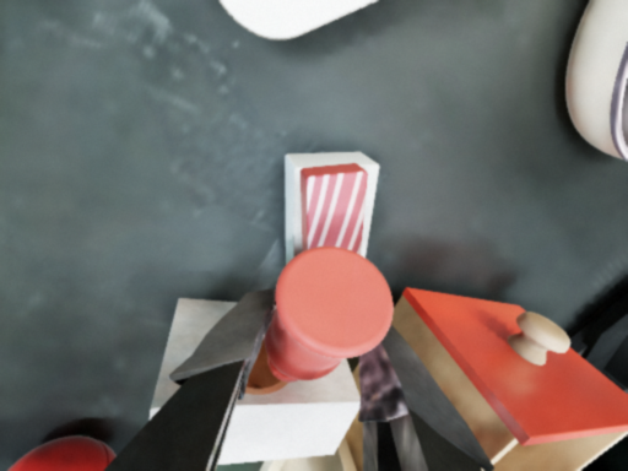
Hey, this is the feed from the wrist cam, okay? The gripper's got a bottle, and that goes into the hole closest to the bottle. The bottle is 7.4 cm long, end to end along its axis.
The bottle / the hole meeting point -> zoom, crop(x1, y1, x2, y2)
crop(140, 120, 470, 450)
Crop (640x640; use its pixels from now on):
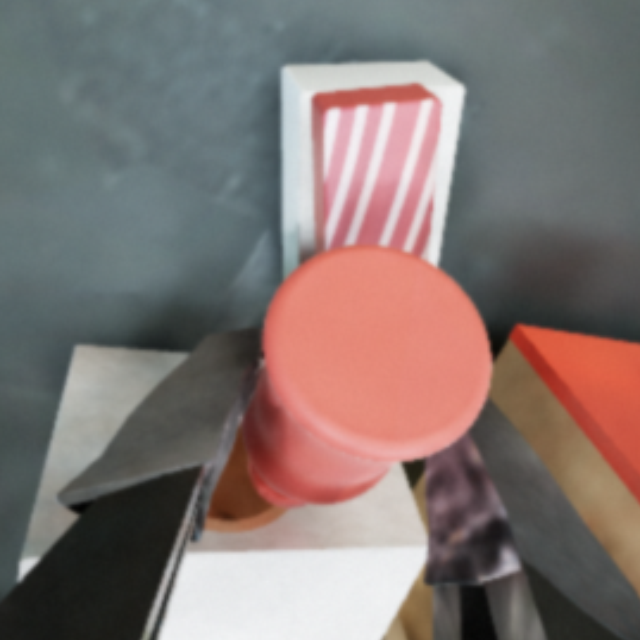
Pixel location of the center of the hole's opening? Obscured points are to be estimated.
(228,462)
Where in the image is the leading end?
(290,461)
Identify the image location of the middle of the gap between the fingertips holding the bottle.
(347,348)
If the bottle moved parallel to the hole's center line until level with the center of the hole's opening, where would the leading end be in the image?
(284,478)
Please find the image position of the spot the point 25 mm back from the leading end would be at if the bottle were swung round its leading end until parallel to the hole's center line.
(319,382)
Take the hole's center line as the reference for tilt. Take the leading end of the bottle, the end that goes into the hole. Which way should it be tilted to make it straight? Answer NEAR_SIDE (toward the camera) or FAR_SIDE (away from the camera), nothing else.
NEAR_SIDE
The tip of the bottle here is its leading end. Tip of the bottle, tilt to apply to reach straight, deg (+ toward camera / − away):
28°
